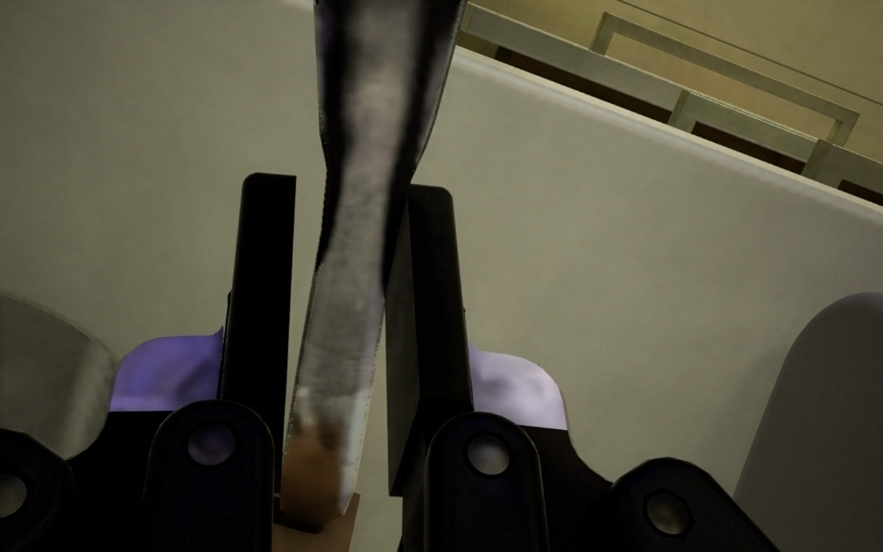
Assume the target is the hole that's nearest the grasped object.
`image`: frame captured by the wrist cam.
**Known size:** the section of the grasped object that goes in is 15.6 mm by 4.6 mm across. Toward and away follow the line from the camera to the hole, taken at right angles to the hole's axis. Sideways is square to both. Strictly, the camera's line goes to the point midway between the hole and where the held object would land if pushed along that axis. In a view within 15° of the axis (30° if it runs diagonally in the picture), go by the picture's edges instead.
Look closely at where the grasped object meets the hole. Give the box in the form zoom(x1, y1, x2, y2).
zoom(210, 292, 470, 552)
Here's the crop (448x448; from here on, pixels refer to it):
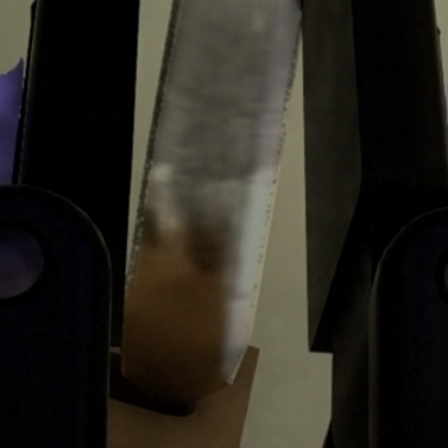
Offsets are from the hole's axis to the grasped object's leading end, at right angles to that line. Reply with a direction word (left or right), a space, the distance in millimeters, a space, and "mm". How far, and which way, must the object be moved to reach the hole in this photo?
left 5 mm
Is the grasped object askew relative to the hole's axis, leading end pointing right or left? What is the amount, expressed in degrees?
9° right
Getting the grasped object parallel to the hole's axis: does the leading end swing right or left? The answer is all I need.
left
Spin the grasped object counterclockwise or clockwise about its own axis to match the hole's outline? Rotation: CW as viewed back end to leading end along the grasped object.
clockwise
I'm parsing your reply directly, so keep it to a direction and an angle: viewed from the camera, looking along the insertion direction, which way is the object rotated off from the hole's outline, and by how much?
counterclockwise 8°
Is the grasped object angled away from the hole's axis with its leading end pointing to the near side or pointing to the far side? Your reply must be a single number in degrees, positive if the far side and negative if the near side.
7
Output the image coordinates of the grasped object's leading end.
(174, 391)
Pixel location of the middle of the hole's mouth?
(133, 381)
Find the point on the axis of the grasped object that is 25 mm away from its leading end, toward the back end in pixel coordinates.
(188, 303)
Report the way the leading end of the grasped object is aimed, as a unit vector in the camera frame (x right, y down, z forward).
[-0.17, 0.61, 0.77]
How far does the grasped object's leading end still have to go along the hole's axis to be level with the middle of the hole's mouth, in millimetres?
1 mm
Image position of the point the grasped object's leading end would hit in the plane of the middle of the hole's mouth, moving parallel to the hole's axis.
(172, 395)
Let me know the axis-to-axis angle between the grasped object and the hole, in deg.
11
